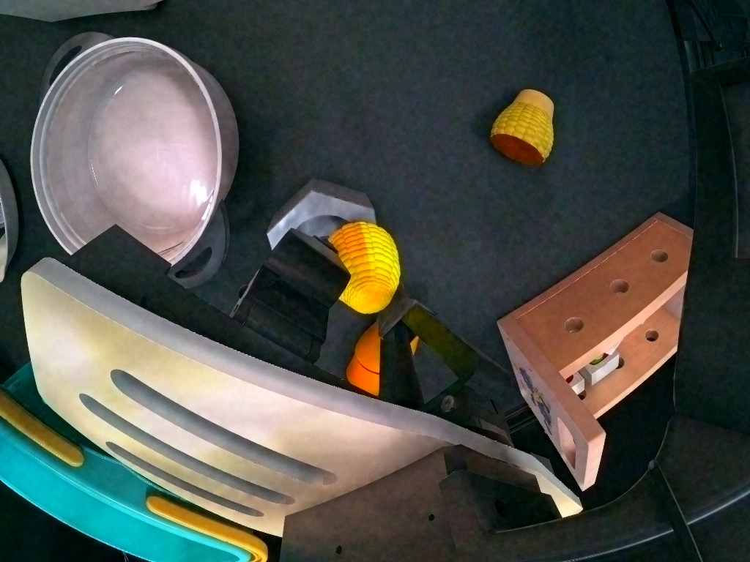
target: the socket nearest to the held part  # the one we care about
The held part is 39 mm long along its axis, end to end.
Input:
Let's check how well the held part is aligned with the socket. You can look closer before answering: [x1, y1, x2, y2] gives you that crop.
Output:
[190, 130, 450, 390]
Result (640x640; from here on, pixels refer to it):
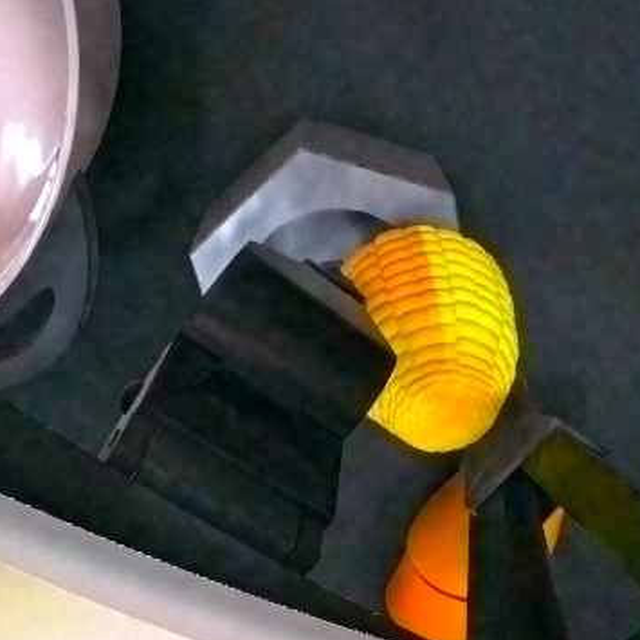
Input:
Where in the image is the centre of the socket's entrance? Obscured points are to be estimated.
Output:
(336, 294)
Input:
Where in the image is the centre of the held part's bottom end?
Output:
(417, 297)
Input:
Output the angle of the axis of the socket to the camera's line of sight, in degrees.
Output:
23
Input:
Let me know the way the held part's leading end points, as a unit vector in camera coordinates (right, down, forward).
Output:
[-0.18, -0.63, 0.75]
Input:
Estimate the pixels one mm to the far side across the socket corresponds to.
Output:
4.4
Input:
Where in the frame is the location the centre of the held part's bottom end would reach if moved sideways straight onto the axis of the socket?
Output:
(337, 300)
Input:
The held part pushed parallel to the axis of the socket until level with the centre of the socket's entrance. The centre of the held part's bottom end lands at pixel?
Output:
(415, 291)
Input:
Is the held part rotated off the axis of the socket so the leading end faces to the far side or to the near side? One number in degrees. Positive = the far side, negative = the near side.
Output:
-11
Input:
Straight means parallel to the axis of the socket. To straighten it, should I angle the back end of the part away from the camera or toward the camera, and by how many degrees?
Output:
Toward the camera, 11 degrees
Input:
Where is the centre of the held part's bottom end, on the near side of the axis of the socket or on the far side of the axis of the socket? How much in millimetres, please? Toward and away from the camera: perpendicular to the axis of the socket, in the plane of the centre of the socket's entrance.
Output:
2 mm to the far side
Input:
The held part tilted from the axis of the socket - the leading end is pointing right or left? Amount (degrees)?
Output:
0°
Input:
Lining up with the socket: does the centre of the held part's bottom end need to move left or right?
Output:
left
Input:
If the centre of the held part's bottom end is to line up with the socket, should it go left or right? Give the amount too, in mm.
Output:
17 mm left
